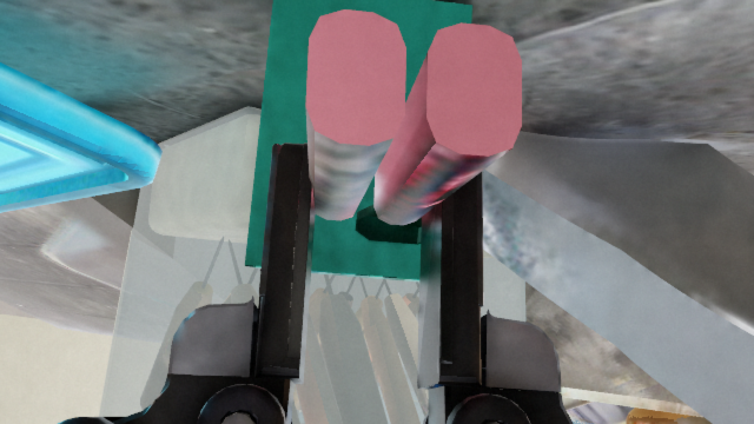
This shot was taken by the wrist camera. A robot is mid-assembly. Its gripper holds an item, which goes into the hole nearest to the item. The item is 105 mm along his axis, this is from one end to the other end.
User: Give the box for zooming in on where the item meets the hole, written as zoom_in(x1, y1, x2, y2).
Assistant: zoom_in(270, 30, 520, 280)
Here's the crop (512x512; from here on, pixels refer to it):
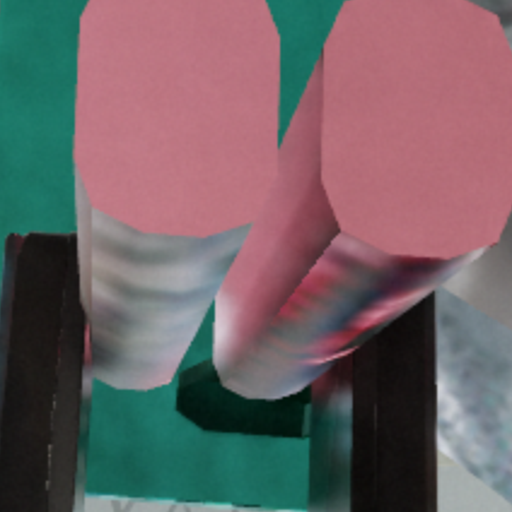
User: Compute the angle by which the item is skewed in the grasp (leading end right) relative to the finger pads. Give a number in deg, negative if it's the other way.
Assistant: -1
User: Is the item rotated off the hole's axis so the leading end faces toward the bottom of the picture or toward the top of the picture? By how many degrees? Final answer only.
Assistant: 1° down
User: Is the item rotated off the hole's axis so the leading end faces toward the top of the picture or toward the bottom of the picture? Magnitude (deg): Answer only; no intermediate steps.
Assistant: 1° down
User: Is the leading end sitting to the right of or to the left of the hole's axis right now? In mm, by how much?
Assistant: 10.3 mm left
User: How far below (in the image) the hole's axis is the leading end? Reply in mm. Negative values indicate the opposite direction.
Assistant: -3.9
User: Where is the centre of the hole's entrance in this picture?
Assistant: [258, 397]
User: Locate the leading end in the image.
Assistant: [182, 367]
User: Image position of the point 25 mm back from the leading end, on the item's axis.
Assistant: [197, 339]
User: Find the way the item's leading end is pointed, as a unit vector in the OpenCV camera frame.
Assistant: [-0.10, 0.13, 0.99]
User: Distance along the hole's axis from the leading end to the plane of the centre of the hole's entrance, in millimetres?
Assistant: Can't tell exactly from nearly end-on: about 0 to 3 mm. A look from the side would help.
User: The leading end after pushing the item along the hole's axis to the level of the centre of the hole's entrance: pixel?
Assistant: [182, 368]
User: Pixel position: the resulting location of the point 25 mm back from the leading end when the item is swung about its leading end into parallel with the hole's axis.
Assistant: [195, 342]
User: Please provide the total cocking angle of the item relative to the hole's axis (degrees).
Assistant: 1
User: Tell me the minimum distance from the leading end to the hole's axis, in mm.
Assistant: 11.0
